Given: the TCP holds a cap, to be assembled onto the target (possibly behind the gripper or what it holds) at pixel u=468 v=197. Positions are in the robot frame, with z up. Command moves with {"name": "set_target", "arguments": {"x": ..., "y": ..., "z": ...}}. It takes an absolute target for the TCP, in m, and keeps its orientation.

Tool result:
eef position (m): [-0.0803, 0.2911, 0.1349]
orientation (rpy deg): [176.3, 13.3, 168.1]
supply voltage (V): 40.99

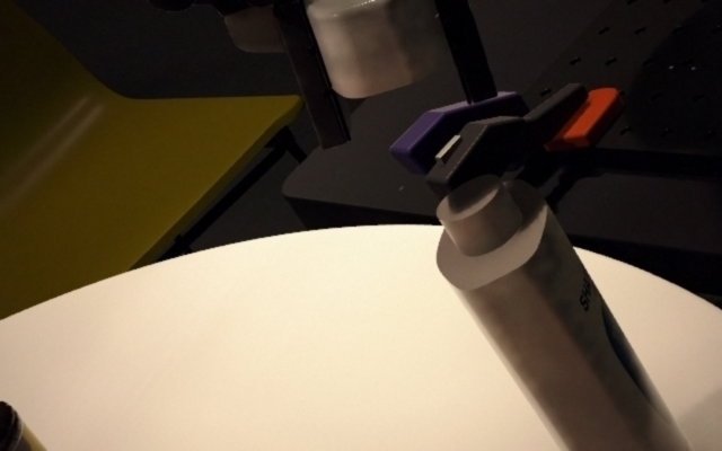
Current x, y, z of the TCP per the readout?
[-0.0803, 0.2911, 0.1349]

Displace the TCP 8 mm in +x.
{"name": "set_target", "arguments": {"x": -0.0723, "y": 0.2911, "z": 0.1349}}
